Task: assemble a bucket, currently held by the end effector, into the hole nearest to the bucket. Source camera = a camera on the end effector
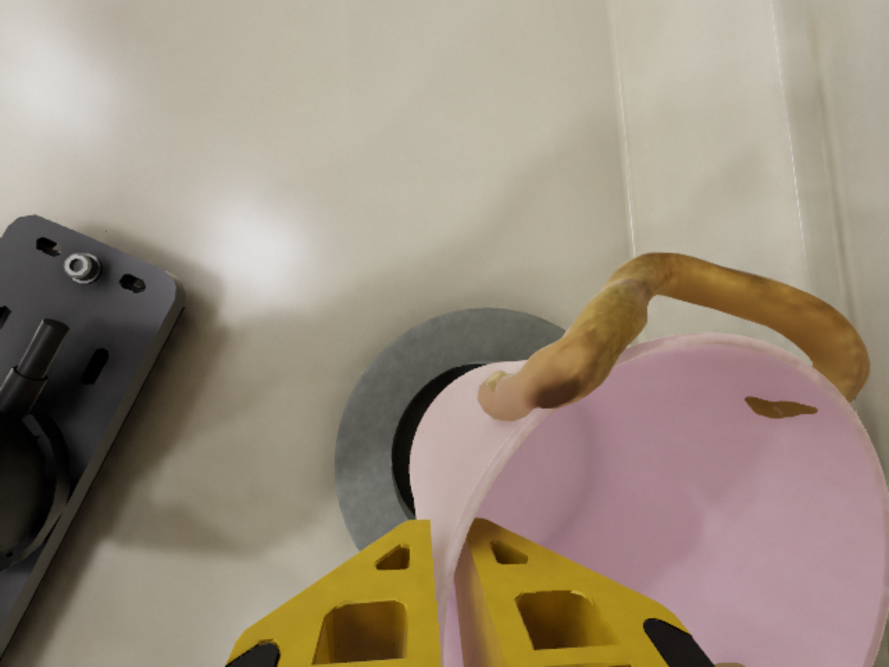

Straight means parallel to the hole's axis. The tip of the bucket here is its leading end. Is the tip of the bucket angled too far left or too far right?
Too far left
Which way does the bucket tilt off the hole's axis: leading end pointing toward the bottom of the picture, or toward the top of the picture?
Up
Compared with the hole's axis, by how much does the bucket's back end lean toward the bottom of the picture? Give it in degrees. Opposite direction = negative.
9
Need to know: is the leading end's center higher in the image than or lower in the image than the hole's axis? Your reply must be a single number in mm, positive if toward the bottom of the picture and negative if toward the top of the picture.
-2.8
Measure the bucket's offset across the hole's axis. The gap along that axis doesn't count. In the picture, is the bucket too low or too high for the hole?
It's too high in the picture.
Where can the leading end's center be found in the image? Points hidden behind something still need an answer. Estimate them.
[505, 459]
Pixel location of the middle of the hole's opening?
[490, 460]
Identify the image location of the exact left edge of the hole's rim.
[390, 461]
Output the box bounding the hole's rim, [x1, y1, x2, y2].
[391, 361, 586, 563]
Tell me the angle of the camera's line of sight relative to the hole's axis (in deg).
13 degrees
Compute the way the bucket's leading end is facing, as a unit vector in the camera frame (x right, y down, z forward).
[-0.27, -0.06, 0.96]
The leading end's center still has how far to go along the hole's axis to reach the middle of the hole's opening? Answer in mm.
Unclear from nearly end-on: roughly 2 to 23 mm. A side view would settle it.
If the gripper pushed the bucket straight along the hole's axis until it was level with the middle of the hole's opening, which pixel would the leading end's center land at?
[494, 452]
